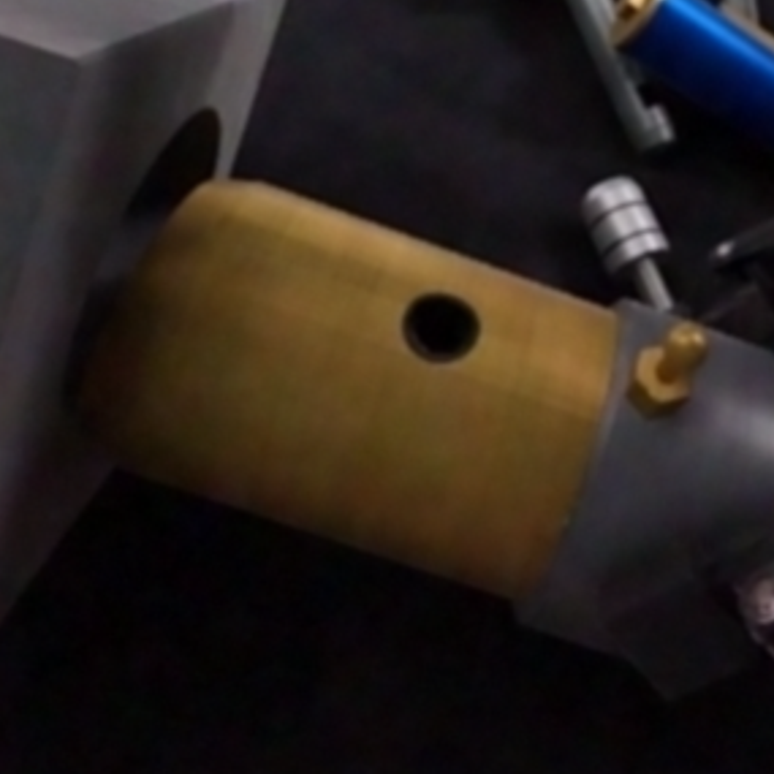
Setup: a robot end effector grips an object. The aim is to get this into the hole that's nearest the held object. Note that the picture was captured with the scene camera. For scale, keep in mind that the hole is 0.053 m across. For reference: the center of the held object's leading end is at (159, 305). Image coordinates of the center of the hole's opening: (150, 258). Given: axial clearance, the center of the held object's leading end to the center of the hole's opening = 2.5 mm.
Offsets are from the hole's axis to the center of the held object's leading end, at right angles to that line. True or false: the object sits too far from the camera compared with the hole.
True
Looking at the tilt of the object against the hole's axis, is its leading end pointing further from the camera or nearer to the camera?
further
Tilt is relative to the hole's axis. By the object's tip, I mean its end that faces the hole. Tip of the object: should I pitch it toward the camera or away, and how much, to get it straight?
Toward, 3°
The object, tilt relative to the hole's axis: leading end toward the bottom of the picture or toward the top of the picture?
up
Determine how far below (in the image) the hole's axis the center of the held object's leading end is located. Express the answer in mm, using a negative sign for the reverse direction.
+6.7
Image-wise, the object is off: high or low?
Low
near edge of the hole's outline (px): (109, 242)
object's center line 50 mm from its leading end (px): (435, 402)
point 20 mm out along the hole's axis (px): (271, 294)
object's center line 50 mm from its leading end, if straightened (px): (440, 386)
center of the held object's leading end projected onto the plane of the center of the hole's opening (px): (144, 300)
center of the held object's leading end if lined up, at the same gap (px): (166, 263)
